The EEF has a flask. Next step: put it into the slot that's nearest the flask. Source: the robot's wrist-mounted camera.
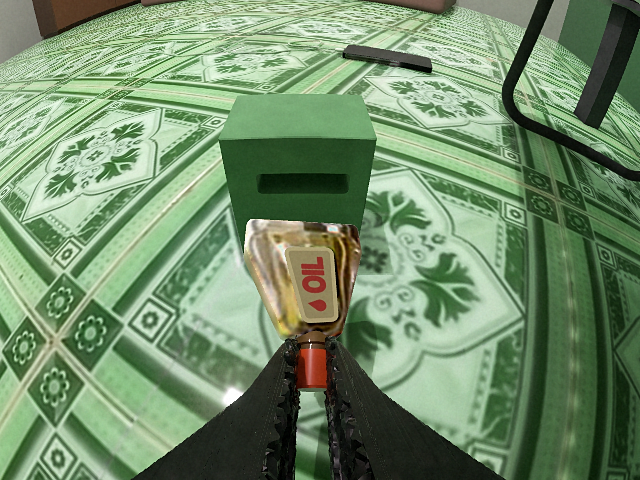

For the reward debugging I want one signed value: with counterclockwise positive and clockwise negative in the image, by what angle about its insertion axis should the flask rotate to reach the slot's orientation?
11.3°
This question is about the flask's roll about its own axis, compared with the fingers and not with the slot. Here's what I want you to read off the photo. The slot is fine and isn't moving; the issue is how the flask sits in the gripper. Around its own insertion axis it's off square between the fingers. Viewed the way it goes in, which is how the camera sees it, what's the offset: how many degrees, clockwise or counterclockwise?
11.8 degrees clockwise
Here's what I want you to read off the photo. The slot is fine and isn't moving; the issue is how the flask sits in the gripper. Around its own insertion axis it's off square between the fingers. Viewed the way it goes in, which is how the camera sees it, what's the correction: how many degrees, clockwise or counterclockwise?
11.8 degrees counterclockwise
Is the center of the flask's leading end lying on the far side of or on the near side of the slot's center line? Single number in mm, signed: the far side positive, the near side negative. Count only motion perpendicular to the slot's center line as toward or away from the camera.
-7.9
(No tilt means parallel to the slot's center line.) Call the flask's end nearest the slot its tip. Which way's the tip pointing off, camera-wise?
Toward the camera.
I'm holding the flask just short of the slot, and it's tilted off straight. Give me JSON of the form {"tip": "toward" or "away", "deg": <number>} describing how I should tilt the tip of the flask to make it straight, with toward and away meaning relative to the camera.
{"tip": "away", "deg": 6.8}
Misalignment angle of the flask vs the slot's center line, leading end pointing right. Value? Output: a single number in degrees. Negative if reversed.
-4.7
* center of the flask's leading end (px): (302, 227)
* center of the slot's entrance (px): (302, 183)
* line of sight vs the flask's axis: 54.2 degrees
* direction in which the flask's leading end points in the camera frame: [-0.11, -0.83, 0.55]
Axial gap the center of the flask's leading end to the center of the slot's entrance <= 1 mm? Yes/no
no
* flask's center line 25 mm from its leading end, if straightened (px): (301, 283)
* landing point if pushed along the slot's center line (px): (302, 170)
